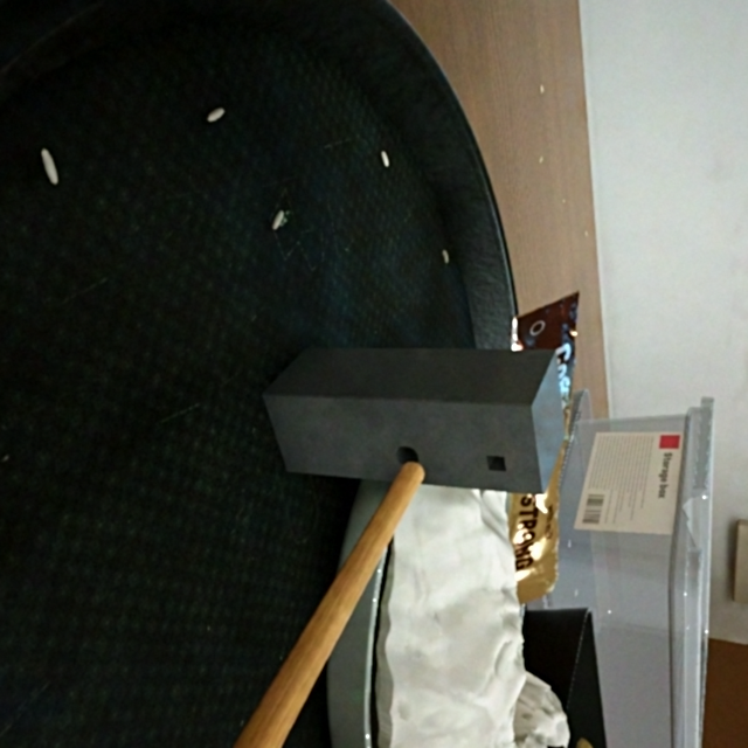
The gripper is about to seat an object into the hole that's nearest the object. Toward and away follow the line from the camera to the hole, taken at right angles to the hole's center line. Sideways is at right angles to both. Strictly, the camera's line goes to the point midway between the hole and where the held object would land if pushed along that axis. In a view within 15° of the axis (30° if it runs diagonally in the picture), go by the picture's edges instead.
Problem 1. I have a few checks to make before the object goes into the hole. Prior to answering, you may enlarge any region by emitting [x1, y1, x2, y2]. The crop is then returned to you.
[340, 400, 500, 560]
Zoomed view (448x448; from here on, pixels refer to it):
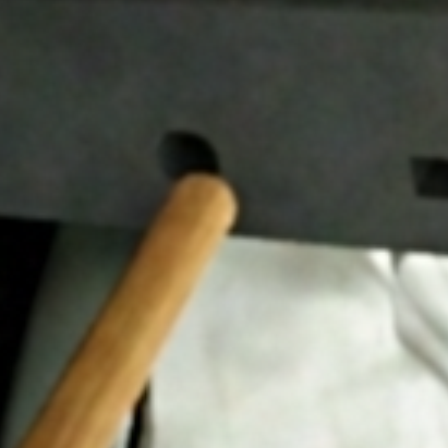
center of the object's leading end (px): x=209, y=193
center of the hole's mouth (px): x=187, y=158
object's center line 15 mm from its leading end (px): x=143, y=308
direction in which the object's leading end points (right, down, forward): [0.39, -0.51, 0.76]
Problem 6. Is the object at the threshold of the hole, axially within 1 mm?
no
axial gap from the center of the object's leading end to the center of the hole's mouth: 9.1 mm
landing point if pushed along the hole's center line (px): x=245, y=131
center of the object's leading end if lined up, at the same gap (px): x=149, y=220
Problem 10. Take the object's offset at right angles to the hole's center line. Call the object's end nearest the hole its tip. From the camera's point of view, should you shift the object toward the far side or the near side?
The far side
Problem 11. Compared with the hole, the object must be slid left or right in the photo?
Left
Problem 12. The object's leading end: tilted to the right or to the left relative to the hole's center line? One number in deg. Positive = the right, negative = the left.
-1
